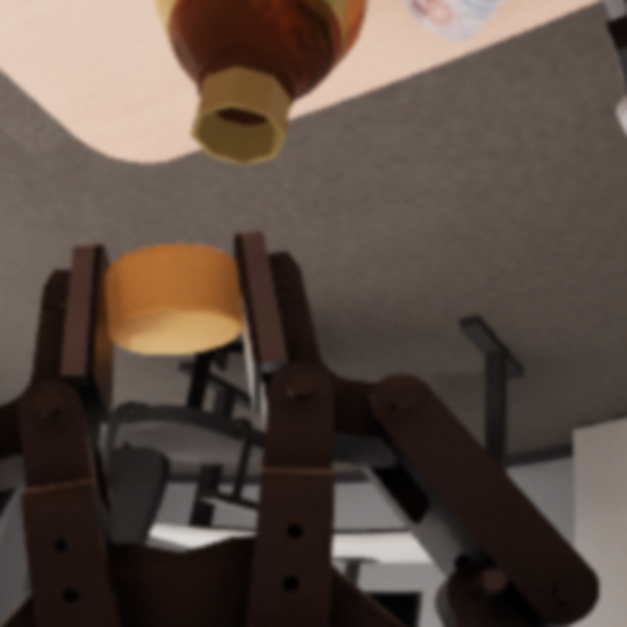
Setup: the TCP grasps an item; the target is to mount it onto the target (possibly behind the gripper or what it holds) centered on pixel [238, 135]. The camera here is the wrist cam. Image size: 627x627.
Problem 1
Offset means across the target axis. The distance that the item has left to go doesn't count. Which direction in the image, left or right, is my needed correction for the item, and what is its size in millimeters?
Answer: Right, 9.2 mm
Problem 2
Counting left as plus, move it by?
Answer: -9.2 mm
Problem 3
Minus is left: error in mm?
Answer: -9.2 mm
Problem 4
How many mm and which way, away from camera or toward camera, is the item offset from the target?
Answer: 5.4 mm away from the camera.
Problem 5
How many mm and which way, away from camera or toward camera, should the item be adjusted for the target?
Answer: 5.4 mm toward the camera.
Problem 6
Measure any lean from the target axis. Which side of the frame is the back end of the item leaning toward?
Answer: Right
